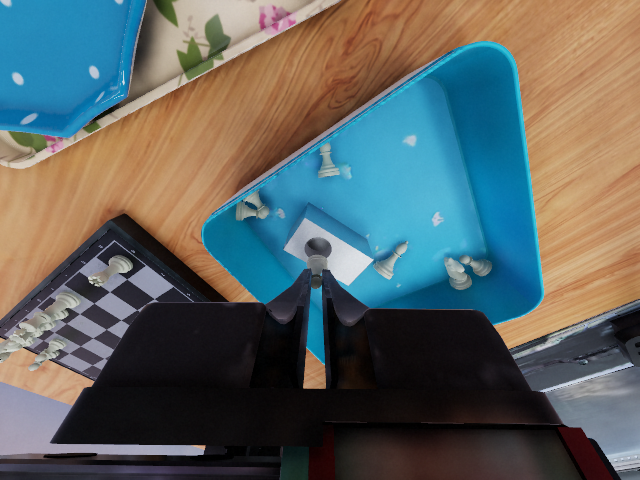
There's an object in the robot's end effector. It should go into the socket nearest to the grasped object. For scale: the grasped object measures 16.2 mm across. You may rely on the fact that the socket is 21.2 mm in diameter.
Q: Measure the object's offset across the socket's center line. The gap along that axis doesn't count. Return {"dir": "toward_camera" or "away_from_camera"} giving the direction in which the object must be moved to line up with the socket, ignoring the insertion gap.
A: {"dir": "toward_camera"}

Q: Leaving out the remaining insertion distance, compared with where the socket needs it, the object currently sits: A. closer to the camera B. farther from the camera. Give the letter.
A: B

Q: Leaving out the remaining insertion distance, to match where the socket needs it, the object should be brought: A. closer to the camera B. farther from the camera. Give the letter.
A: A

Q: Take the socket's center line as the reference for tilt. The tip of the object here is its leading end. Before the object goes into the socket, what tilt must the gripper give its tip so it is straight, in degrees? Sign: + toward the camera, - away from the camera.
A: -11°

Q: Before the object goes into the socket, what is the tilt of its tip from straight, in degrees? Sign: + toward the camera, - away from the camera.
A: +11°
